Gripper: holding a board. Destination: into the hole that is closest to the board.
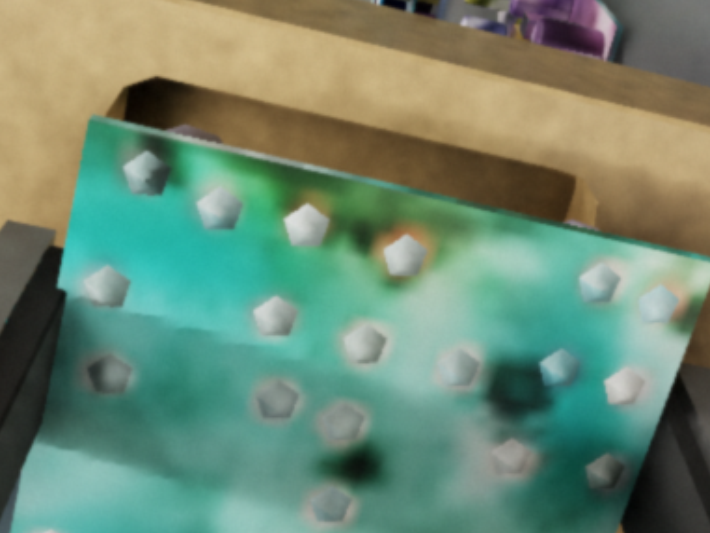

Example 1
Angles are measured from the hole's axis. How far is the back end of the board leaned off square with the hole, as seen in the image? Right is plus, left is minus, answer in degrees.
2°

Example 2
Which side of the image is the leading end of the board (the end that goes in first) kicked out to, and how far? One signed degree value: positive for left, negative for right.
2°

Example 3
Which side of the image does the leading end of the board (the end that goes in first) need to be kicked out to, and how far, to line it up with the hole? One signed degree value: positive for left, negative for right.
-2°

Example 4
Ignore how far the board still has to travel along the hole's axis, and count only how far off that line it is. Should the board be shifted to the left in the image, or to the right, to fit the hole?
It should be shifted to the left.

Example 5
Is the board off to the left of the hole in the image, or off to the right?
It's off to the right.

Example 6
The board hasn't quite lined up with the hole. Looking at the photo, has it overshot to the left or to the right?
It has overshot to the right.

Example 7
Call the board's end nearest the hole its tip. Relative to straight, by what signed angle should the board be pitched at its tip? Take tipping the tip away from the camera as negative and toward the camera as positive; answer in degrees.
+4°

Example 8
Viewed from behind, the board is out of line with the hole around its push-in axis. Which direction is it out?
Clockwise

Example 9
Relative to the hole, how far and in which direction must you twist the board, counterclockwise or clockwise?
Twist it 2° counterclockwise.
